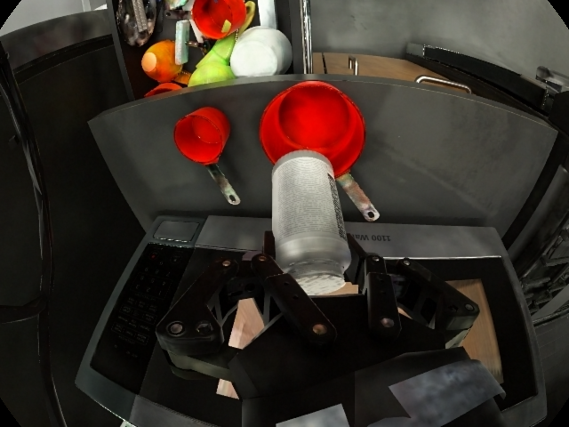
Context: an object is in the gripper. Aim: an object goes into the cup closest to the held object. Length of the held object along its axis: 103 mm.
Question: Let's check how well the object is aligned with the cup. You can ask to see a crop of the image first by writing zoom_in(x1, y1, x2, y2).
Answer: zoom_in(170, 30, 460, 320)
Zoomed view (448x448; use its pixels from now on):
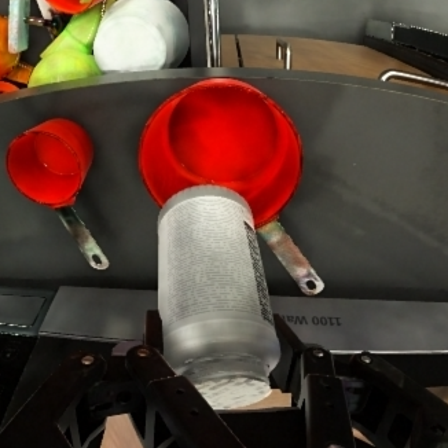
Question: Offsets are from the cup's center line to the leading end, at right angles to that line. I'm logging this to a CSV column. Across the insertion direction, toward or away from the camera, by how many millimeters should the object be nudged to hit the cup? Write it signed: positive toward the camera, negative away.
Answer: 27.2
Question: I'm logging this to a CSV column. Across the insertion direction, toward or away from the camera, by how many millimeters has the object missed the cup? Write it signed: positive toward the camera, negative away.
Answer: -27.2
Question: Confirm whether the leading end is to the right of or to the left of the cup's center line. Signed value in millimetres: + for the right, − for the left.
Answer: -5.8
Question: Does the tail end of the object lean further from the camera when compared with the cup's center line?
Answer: yes
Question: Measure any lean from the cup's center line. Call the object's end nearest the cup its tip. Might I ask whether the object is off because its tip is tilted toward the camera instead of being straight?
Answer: Yes
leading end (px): [204, 217]
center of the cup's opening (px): [220, 165]
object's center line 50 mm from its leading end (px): [212, 290]
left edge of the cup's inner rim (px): [140, 158]
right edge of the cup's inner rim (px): [299, 176]
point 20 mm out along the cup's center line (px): [219, 182]
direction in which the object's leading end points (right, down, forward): [-0.03, -0.81, 0.59]
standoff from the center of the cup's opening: 13.4 mm
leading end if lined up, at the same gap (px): [219, 176]
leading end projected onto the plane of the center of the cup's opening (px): [206, 205]
